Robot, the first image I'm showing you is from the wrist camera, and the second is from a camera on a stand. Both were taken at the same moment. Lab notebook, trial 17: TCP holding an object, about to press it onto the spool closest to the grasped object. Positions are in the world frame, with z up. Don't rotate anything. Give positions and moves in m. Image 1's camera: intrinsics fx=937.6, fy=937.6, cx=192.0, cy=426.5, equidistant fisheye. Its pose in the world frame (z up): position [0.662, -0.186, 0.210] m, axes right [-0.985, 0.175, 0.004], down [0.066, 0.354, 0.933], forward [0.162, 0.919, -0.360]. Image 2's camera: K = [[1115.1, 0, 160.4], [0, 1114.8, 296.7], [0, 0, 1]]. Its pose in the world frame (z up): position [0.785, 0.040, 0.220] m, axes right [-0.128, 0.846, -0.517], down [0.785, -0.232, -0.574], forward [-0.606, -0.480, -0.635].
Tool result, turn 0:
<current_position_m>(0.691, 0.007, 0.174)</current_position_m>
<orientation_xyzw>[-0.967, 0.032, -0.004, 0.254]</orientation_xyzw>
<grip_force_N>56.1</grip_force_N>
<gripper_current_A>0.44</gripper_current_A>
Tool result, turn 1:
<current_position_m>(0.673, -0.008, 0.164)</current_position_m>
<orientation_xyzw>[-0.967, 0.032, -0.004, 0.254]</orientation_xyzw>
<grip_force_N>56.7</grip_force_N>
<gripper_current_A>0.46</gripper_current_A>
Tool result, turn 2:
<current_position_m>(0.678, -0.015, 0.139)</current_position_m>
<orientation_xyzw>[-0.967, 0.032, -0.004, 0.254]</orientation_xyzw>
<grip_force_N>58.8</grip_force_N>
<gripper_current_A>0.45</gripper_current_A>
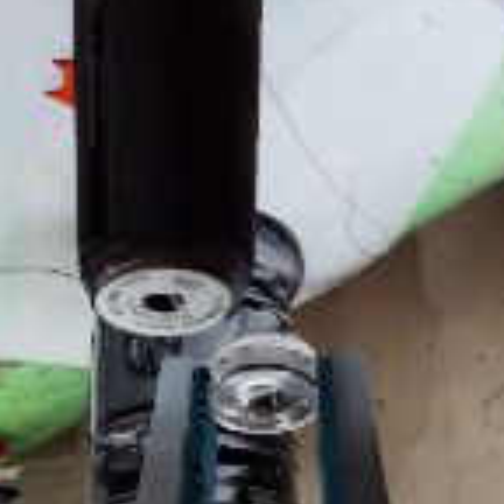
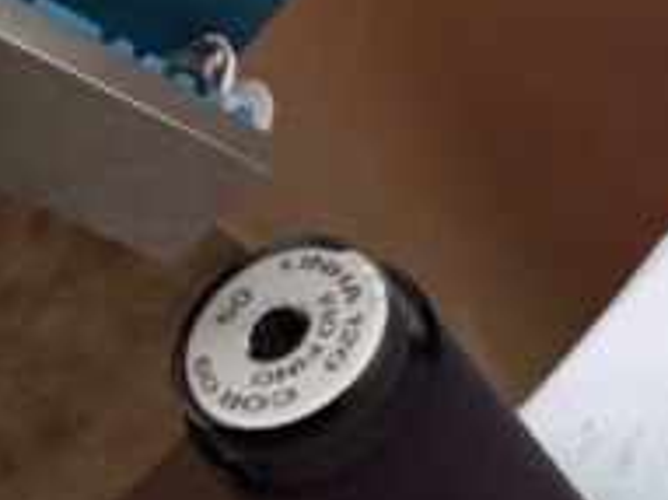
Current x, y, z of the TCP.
(0.678, -0.015, 0.139)
